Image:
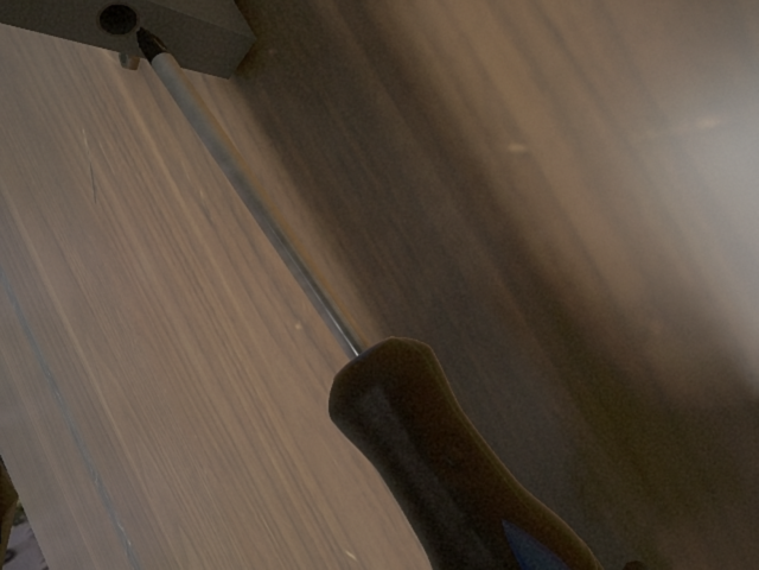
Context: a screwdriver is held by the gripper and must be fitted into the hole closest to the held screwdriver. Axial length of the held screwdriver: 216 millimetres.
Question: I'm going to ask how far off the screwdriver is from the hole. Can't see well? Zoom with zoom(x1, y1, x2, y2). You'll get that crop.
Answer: zoom(70, 0, 200, 130)
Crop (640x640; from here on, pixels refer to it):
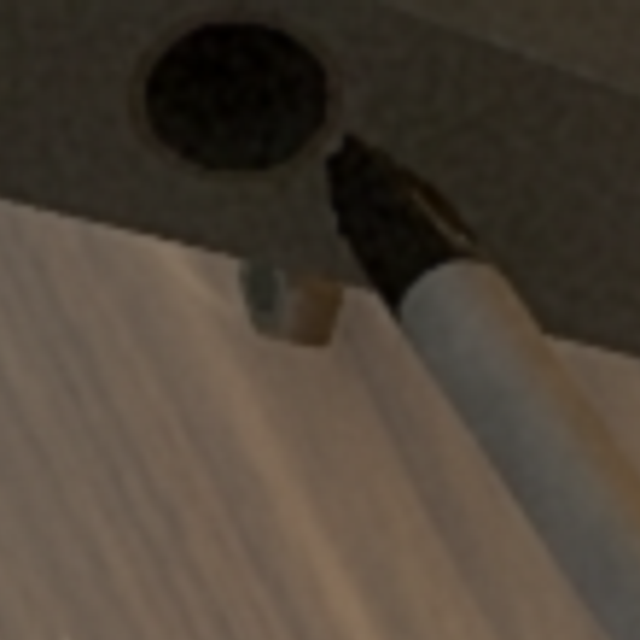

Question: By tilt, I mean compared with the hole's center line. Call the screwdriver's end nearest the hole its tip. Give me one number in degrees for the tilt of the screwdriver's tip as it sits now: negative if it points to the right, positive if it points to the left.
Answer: +4°

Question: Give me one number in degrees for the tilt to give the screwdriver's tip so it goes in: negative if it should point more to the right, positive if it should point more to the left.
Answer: -4°

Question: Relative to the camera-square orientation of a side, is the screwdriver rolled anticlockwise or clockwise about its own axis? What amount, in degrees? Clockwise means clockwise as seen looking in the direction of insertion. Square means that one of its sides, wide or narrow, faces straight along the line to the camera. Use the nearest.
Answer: anticlockwise, 24°

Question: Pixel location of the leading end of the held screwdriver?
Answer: (351,154)

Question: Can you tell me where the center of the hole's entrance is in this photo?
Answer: (238,99)

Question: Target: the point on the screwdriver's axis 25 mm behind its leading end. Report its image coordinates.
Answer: (592,512)

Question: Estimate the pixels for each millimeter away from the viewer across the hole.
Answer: 16.8

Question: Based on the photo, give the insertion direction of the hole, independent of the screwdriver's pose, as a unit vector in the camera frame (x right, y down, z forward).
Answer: [-0.51, -0.85, 0.15]

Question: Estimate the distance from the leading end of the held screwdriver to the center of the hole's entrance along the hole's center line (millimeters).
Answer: 5.8 mm

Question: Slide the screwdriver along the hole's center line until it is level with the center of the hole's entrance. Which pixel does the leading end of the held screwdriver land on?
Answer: (304,71)

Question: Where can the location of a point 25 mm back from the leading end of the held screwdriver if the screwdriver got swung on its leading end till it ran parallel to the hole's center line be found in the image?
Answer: (562,529)
